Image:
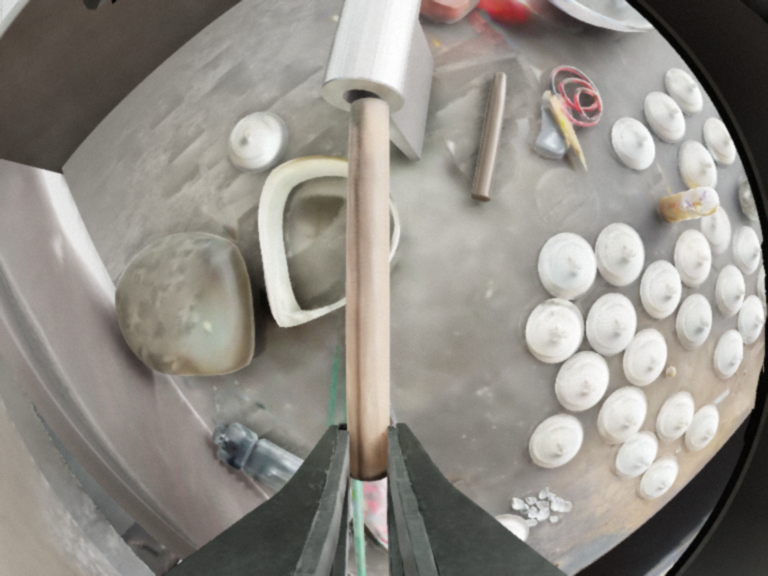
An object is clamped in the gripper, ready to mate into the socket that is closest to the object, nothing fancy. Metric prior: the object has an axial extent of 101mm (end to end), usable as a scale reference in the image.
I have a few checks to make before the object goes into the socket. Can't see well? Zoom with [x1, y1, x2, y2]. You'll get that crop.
[240, 30, 470, 260]
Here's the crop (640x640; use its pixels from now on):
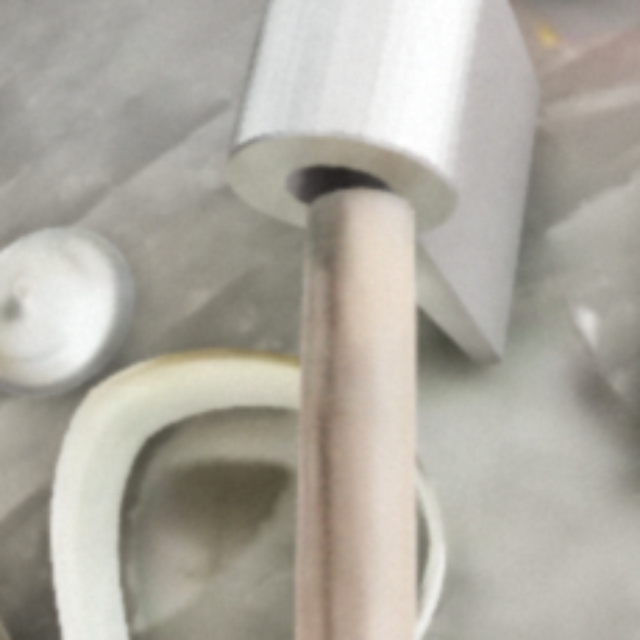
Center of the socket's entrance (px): (340, 191)
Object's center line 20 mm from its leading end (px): (357, 394)
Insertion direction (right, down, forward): [0.15, -0.99, -0.05]
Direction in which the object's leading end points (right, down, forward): [0.00, -1.00, 0.05]
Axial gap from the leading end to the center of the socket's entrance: 4.0 mm
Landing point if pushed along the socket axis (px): (366, 182)
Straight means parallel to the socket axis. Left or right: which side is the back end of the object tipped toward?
Right
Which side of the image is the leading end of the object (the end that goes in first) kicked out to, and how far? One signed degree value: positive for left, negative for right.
8°
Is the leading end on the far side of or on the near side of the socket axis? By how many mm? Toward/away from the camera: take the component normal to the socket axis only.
3.2 mm to the near side
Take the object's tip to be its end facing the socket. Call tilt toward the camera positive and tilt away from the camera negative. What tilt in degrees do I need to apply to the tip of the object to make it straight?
+7°
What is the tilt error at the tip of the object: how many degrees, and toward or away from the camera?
7° away from the camera
